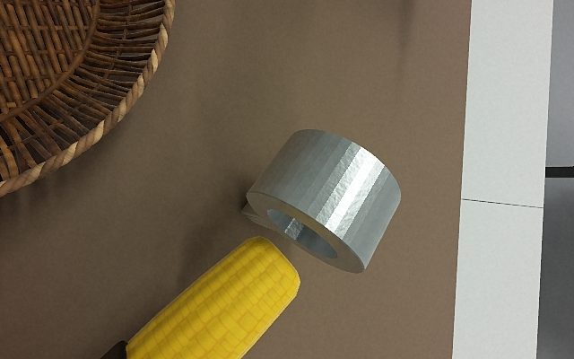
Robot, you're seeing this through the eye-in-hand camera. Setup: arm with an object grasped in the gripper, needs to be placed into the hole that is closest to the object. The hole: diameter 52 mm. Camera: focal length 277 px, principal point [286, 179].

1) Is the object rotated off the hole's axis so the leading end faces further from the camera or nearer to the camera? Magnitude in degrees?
nearer, 3 degrees
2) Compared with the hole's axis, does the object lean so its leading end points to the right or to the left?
right
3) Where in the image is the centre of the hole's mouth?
[300, 234]
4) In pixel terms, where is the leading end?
[282, 255]
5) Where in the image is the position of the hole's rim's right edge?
[336, 258]
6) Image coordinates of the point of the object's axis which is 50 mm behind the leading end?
[219, 316]
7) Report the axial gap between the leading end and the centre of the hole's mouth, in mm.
16.4 mm
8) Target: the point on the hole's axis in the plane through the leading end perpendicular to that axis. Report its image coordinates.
[286, 256]
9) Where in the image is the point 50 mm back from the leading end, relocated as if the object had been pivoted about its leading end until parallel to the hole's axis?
[233, 331]
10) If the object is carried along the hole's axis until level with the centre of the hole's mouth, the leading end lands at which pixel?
[296, 233]
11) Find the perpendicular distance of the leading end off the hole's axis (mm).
5.2 mm
